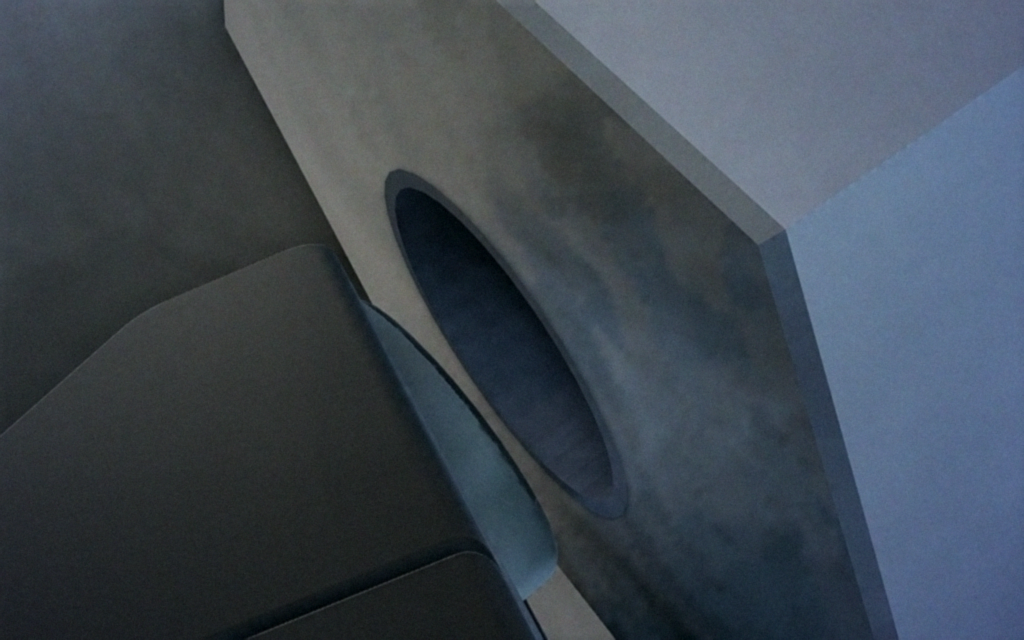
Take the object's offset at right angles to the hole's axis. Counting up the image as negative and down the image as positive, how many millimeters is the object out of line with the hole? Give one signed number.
+2 mm

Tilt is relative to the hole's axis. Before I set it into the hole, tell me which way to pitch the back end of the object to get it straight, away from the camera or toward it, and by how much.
Away from the camera by 2°

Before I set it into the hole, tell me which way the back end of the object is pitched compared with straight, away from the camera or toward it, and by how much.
Toward the camera by 2°

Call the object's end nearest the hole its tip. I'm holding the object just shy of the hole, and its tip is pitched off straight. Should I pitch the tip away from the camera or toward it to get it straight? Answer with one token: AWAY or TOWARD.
TOWARD

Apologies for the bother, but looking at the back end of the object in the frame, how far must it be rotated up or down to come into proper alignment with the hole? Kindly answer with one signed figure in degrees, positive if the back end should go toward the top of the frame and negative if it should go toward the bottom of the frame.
+4°
